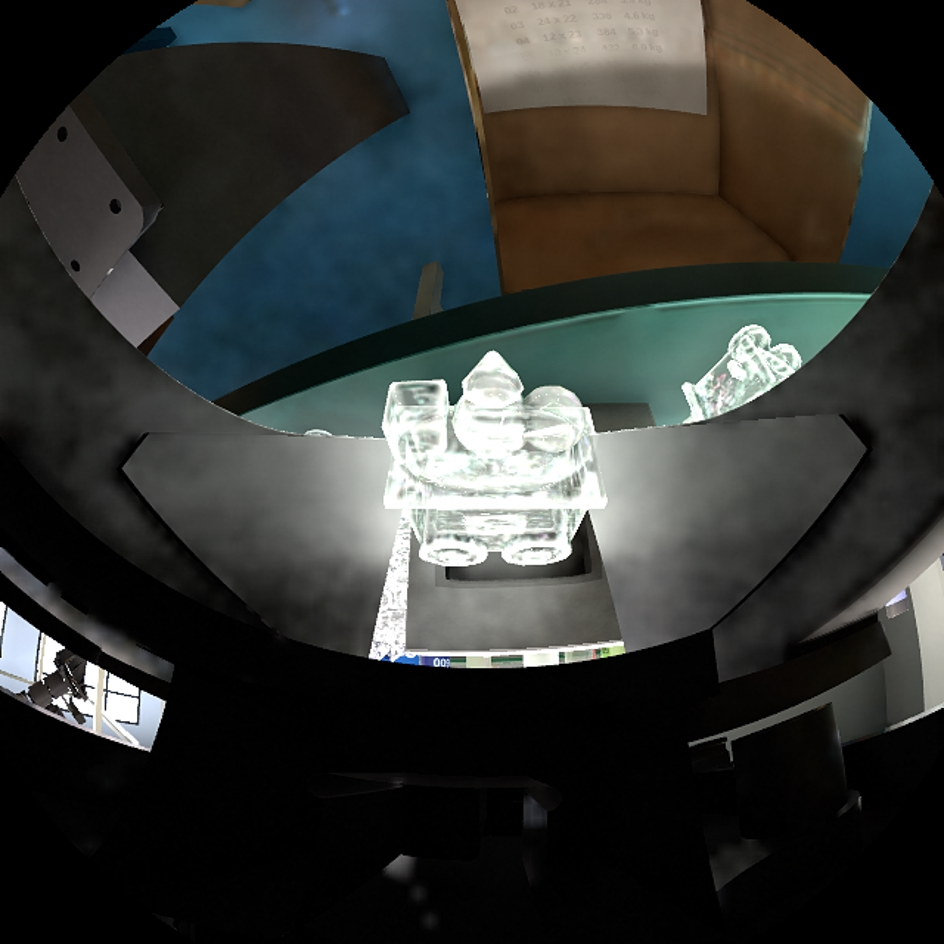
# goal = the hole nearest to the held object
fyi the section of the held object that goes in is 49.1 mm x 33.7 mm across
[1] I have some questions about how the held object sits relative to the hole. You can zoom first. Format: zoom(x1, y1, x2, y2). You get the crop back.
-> zoom(320, 290, 680, 650)
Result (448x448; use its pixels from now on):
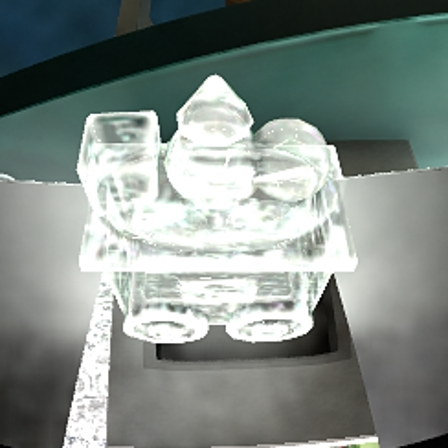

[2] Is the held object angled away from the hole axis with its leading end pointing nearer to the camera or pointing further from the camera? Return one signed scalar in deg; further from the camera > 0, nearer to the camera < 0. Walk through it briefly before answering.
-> Leading end at (217, 290)
50 mm back along its center line: (211, 185)
If it were straight, that would be at (211, 190)
The difference has a component of 4.7 px further from the camera
At about 4.15 px/mm, that's 4.7 / 4.15 = 1.1 mm
Its tail end leans asin(1.1 / 50) = 1° that way, so its leading end points nearer to the camera
Final answer: -1

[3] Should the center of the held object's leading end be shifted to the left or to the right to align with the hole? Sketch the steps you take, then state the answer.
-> Leading end at (217, 290), hole at (244, 299)
Gap along the axis ≈ 4.1 mm
Pushed straight in, it lands at (217, 295)
Its miss has a component of 27.4 px to the left
Scale that way ≈ 3.37 px/mm
Offset = 27.4 / 3.37 = 8.1 mm
Final answer: Right
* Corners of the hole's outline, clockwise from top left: (158, 247), (323, 240), (339, 354), (155, 362)
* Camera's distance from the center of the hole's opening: 13.9 cm
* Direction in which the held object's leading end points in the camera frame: [0.08, 0.53, 0.85]
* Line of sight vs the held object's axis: 24°
